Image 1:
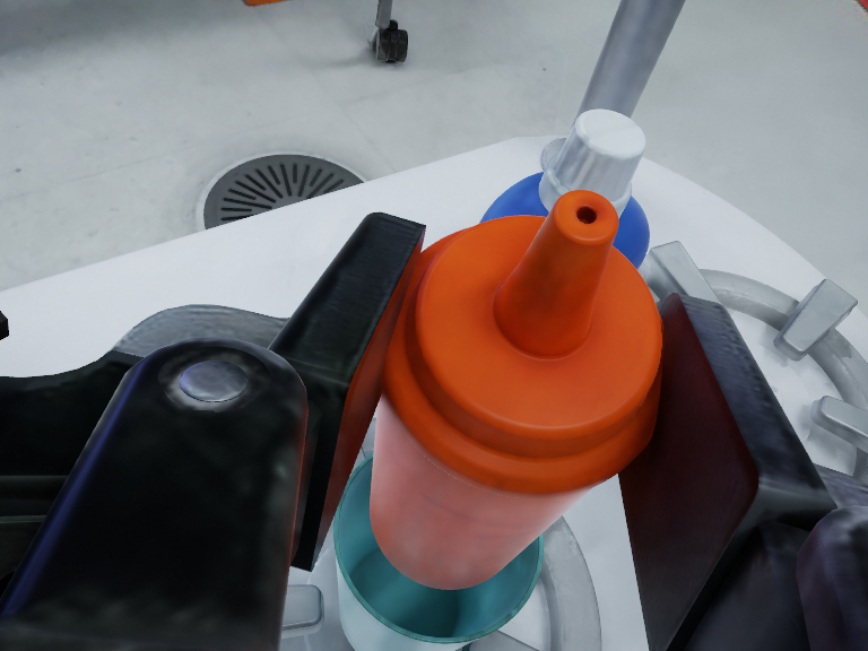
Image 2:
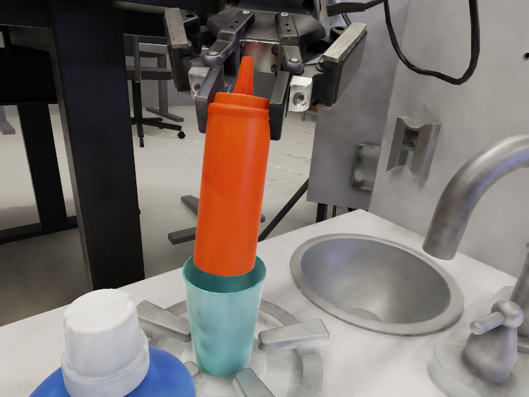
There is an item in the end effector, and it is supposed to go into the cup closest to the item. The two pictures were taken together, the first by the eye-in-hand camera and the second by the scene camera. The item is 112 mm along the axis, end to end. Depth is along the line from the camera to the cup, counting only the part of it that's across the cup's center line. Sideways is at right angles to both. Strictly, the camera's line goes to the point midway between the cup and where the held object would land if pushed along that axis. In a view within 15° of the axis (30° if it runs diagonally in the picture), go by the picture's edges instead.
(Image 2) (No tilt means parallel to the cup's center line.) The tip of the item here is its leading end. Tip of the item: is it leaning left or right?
Left.

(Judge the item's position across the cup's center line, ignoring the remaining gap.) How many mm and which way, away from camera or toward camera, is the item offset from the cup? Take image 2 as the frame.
2.9 mm toward the camera.

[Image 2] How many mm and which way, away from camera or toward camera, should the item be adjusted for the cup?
2.9 mm away from the camera.

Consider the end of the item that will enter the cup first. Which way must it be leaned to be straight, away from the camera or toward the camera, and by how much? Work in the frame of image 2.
Away from the camera, 9°

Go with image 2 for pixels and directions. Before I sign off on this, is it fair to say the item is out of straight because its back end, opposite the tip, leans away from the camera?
Yes

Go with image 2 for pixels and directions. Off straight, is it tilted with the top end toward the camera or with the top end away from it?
Top away
